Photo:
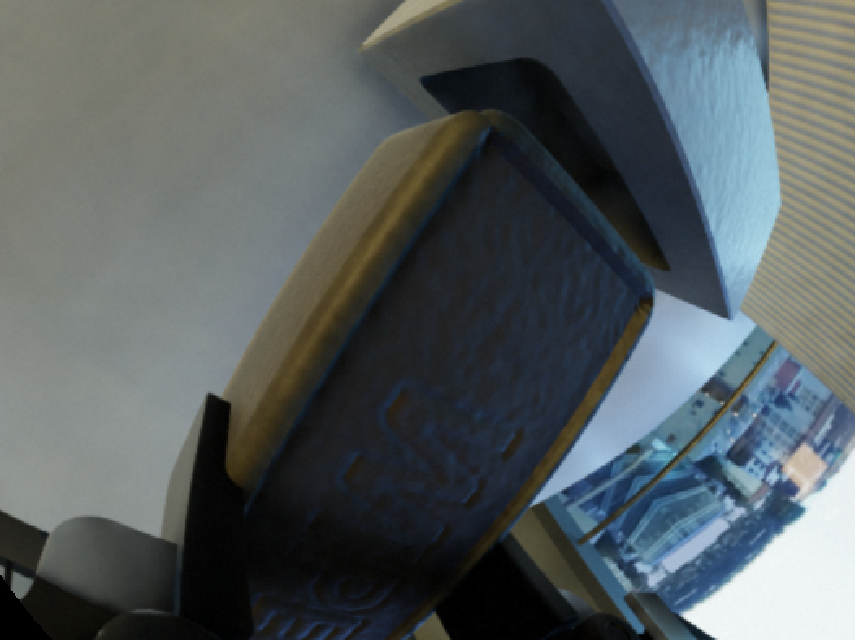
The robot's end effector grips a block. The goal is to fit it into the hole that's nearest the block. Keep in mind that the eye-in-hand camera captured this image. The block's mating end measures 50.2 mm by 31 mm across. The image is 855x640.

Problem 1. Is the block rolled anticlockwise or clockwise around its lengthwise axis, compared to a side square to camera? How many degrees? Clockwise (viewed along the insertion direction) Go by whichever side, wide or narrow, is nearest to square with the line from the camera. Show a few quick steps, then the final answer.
Across its leading end, its midline runs from x=450, y=114 to x=603, y=266
Square to the camera, that would run from x=436, y=137 to x=642, y=268
So it's rolled about 34° clockwise
Answer: Clockwise, 34°
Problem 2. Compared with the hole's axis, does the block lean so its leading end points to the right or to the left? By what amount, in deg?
Left, 1°
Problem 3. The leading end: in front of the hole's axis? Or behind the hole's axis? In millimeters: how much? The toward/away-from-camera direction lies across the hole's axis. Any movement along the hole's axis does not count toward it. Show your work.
Leading end at x=540, y=201, hole at x=556, y=177
Gap along the axis ≈ 5.1 mm
Pushed straight in, it lands at x=556, y=178
Its miss has a component of 0.4 px away from the viewer
Scale that way ≈ 2.08 px/mm
Offset = 0.4 / 2.08 = 0.2 mm
Answer: Behind, 0.2 mm
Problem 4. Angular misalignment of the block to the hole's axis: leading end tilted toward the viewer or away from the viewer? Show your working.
If it were straight, the block would be seen about 73° from end-on
It's seen about 70° from end-on
Its back end leans 73 - 70 = 3° toward the viewer, so its leading end points away from the viewer
Answer: Away
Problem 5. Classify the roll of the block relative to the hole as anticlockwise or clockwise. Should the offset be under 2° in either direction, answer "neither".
Anticlockwise
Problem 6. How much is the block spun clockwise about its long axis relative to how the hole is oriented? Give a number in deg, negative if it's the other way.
-8
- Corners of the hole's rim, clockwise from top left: x=414, y=78, x=542, y=55, x=674, y=275, x=560, y=233
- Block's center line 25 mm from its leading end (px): x=460, y=326
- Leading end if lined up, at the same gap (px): x=540, y=200
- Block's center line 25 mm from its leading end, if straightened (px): x=457, y=323
